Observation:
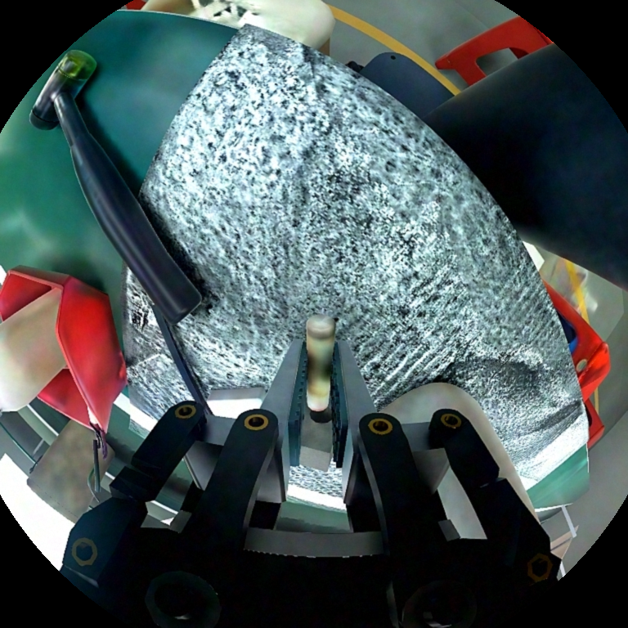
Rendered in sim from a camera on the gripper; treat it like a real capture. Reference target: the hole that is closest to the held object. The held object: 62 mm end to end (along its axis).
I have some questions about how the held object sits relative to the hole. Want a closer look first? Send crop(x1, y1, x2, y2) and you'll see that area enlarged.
crop(260, 310, 390, 440)
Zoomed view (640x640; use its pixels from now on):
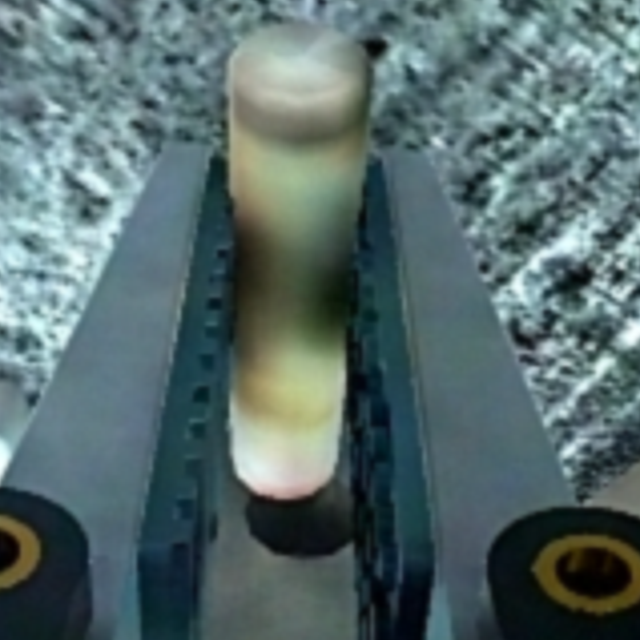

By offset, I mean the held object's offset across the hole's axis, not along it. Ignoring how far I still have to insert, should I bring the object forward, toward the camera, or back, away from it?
I should bring it forward.

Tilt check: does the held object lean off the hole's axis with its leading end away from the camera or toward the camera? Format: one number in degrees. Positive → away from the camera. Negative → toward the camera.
+8

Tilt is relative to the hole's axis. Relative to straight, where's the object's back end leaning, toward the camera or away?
It's leaning toward the camera.
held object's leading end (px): (284, 461)
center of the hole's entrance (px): (304, 513)
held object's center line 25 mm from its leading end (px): (290, 330)
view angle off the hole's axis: 40 deg
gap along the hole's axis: 2 mm
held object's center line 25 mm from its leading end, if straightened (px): (291, 306)
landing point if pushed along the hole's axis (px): (284, 471)
